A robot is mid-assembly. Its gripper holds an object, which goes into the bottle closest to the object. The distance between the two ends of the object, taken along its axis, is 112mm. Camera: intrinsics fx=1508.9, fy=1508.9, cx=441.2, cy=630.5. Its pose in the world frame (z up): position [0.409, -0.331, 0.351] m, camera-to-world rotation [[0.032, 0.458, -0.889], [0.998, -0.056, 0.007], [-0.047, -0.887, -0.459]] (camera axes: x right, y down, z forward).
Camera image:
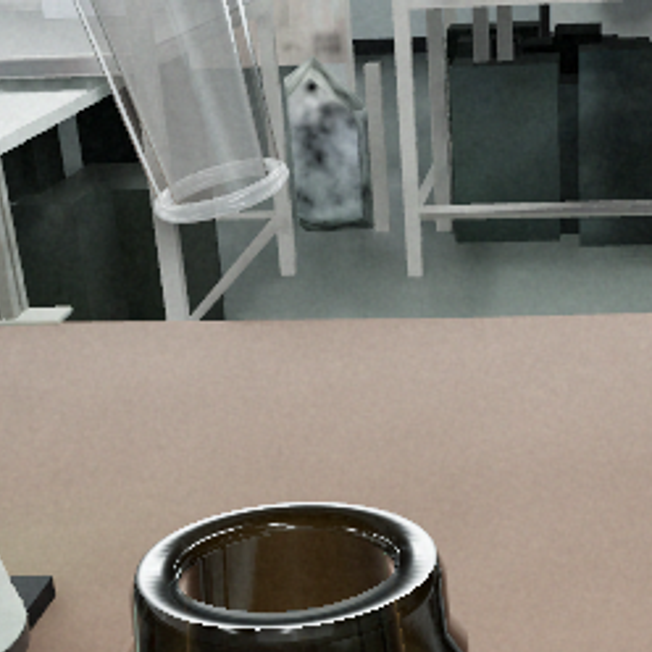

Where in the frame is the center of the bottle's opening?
(287, 561)

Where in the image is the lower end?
(224, 198)

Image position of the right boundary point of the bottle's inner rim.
(396, 550)

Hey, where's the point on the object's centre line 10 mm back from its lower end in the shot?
(187, 85)

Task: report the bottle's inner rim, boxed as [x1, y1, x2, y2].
[177, 518, 396, 610]

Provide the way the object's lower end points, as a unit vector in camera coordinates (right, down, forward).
[0.24, 0.81, 0.53]

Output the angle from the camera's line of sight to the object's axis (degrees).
75

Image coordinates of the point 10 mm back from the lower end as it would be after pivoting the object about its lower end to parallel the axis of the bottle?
(211, 79)

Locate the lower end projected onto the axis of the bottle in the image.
(252, 221)

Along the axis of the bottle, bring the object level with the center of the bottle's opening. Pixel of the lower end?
(259, 520)

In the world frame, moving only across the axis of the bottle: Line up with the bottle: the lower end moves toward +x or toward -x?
+x

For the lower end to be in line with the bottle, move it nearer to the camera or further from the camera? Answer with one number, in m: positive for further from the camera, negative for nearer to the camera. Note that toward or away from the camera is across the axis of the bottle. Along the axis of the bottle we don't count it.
-0.010

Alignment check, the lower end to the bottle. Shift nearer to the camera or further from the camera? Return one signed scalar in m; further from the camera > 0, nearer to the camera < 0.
-0.010

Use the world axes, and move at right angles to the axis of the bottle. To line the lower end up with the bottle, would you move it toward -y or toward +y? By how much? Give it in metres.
0.003 m +y

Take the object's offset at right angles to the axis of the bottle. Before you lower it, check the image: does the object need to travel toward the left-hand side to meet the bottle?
No

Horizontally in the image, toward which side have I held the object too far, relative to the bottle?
The left.

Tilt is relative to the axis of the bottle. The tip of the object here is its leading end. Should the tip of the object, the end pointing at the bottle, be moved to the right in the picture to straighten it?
No

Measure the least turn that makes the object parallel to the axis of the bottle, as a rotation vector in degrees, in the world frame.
[-11, -5, 0]

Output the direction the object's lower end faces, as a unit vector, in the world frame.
[-0.09, 0.20, -0.98]

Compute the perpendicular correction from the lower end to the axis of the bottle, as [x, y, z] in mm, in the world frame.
[10.1, 3.3, 0.0]
